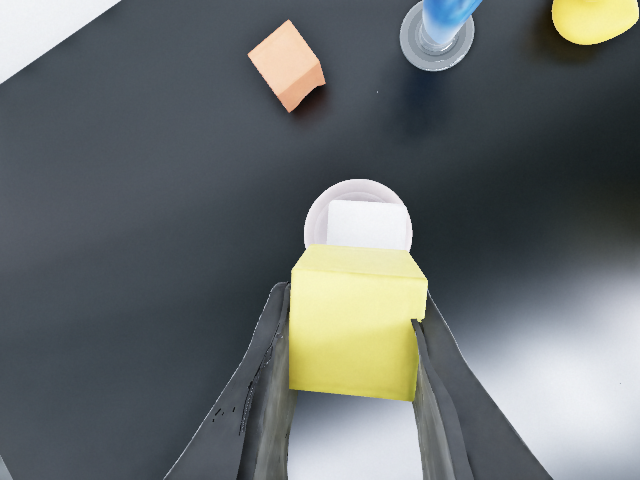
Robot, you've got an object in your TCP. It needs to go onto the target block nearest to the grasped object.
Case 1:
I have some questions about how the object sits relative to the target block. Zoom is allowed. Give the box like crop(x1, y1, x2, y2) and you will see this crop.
crop(260, 180, 530, 450)
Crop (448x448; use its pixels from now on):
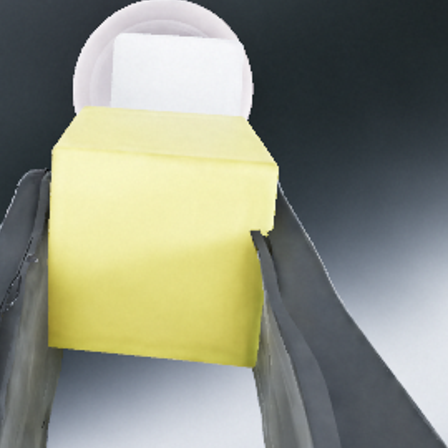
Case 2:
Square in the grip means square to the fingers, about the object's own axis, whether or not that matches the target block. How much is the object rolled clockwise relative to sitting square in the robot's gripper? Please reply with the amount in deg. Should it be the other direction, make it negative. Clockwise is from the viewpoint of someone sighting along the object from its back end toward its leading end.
6.6
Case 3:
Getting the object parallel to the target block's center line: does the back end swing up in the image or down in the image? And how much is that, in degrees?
Up, 6.8 degrees
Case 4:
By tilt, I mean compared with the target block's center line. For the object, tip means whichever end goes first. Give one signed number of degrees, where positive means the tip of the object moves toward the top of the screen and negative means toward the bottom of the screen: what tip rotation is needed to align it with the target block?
-6.8
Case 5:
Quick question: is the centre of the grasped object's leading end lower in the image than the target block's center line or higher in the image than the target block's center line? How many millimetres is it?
Lower, 18 mm
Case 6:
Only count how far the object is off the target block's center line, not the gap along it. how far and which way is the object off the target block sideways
4 mm left
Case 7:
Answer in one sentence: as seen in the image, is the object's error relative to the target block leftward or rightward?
Its error is leftward.
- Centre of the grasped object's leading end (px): [157, 188]
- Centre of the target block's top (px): [175, 99]
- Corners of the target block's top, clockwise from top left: [116, 34], [245, 41], [234, 165], [108, 155]
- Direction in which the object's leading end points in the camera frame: [0.11, -0.19, 0.98]
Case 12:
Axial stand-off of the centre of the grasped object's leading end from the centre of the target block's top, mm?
Can't tell exactly from nearly end-on: about 17 to 32 mm. A look from the side would settle it.
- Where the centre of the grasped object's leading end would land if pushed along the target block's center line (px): [159, 167]
